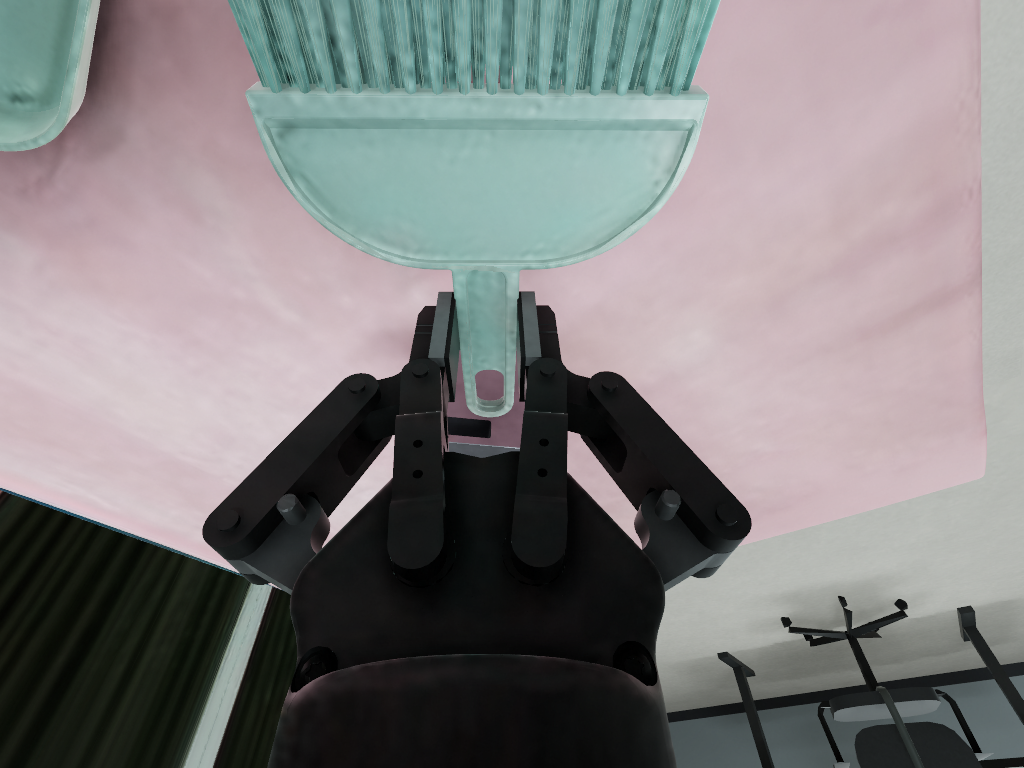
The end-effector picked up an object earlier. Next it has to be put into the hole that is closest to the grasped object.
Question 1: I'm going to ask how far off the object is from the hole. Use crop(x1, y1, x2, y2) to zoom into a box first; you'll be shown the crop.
crop(340, 260, 600, 520)
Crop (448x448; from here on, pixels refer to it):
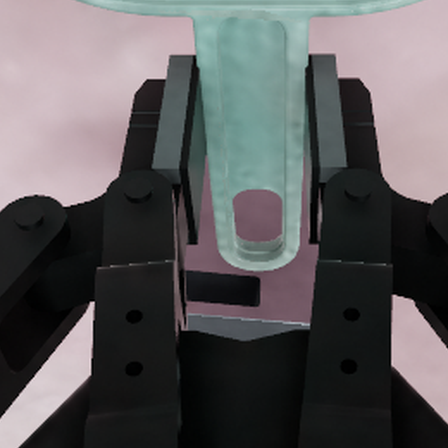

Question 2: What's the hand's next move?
Swing the object's tail end 8.5° right, pivoting on its leading end. Move the object 0.0102 m left and 0.0107 m away from the camera. Then guide it straight in.

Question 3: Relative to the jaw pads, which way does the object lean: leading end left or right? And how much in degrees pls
0.3° left

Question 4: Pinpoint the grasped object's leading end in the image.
(259, 261)

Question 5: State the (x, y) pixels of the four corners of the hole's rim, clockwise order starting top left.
(177, 269), (260, 276), (260, 307), (173, 299)

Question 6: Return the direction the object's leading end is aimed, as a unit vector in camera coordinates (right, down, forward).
[-0.01, 0.69, 0.72]

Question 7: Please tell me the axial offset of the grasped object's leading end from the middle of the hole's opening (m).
0.0271

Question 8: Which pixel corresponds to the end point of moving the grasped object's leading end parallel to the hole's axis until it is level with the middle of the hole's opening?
(247, 321)

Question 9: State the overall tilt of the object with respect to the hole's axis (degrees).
8.6

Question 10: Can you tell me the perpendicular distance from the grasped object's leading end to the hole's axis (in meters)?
0.0148
